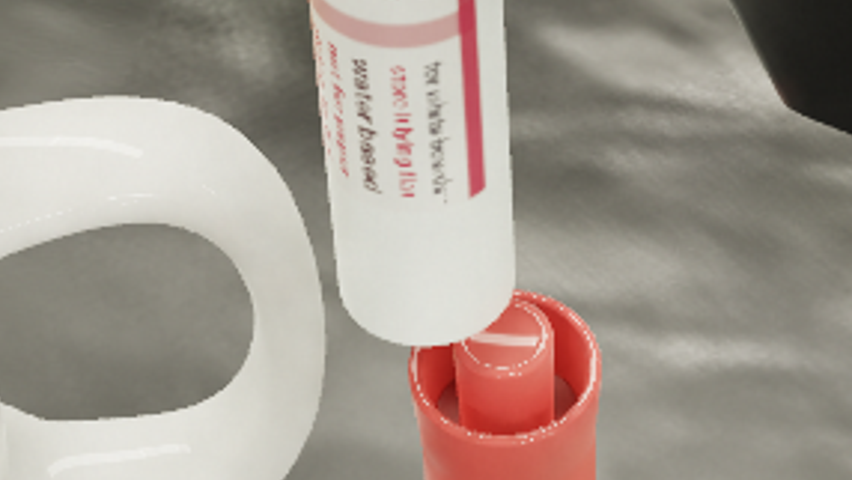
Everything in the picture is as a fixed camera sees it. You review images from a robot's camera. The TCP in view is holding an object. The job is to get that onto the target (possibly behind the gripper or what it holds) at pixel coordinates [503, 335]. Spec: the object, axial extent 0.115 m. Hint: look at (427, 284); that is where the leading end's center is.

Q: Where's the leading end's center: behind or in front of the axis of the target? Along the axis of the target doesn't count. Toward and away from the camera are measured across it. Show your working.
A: Leading end at (427, 284), target at (503, 335)
Gap along the axis ≈ 1.3 mm
Pushed straight on, it lands at (428, 292)
Its miss has a component of 48.0 px away from the viewer
Scale that way ≈ 8.38 px/mm
Offset = 48.0 / 8.38 = 5.7 mm
Answer: Behind
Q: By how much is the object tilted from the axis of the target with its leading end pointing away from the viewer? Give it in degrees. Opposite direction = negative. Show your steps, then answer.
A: If it were straight, the object would be seen about 37° from end-on
It's seen about 42° from end-on
Its tail end leans 42 - 37 = 5° away from the viewer, so its leading end points toward the viewer
Answer: -5
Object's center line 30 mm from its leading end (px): (410, 61)
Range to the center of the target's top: 39.2 cm
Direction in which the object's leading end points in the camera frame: [0.04, 0.67, 0.74]
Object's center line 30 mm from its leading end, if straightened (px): (412, 83)
